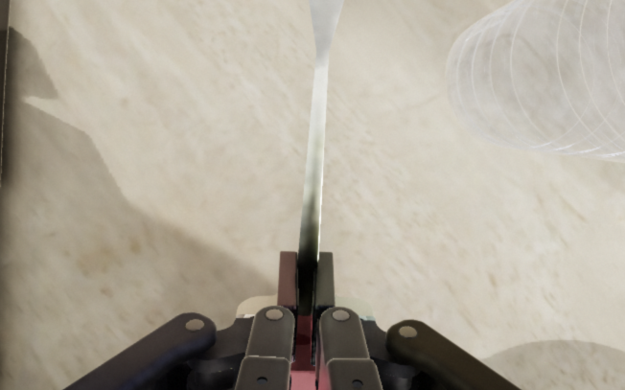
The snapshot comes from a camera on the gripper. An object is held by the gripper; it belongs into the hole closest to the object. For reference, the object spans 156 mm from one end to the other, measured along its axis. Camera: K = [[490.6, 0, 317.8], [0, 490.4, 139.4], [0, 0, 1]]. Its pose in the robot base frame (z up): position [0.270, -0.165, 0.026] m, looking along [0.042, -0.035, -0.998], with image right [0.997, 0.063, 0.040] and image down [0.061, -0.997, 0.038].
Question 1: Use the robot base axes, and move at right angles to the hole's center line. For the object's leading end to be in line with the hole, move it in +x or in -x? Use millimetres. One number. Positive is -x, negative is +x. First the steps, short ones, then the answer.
Move right ≈ -2.2 mm, along [1.00, -0.01, 0.03]
Move away from the camera ≈ -1.6 mm, along [0.04, 0.30, -0.95]
x: -2.2 × 1.0 + -1.6 × 0.04 = -2.3 mm
Answer: 2.3
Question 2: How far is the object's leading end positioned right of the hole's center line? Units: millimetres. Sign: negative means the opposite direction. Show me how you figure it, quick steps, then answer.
Leading end at [304, 315], hole at [296, 338]
Gap along the axis ≈ 9.4 mm
Pushed straight in, it lands at [302, 336]
Its miss has a component of 6.0 px right
Scale that way ≈ 2.75 px/mm
Offset = 6.0 / 2.75 = 2.2 mm
Answer: 2.2
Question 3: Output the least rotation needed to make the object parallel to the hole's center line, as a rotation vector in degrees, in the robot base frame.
[6, 0, 0]
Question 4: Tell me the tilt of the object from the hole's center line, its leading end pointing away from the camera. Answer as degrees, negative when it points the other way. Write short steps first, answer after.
If it were straight, the object would be seen about 51° from end-on
It's seen about 57° from end-on
Its back end leans 57 - 51 = 6° away from the camera, so its leading end points towards the camera
Answer: -6
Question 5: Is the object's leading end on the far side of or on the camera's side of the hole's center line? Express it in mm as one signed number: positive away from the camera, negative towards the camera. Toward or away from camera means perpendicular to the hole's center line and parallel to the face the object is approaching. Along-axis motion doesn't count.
1.6
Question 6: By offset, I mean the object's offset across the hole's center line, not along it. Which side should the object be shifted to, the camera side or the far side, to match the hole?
The camera side, 1.6 mm.
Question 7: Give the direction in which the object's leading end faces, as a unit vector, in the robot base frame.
[0.00, -0.98, -0.19]
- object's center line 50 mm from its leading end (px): [313, 182]
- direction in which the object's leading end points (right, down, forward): [-0.07, 0.97, 0.23]
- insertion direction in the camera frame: [-0.07, 0.94, 0.33]
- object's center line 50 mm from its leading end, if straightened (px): [313, 189]
